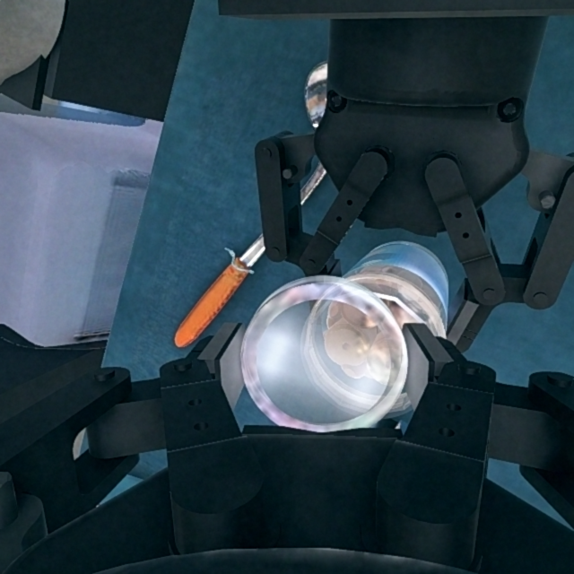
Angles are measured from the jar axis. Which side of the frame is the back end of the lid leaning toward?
Right
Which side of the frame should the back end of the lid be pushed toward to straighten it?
Left
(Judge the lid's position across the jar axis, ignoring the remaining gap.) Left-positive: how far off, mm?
12.9 mm
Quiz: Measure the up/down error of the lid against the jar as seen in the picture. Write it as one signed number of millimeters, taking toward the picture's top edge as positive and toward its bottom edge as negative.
+3.4 mm
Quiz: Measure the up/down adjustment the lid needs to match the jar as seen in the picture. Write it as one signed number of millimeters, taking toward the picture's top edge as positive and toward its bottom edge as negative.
-3.4 mm
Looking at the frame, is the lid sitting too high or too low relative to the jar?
Too high
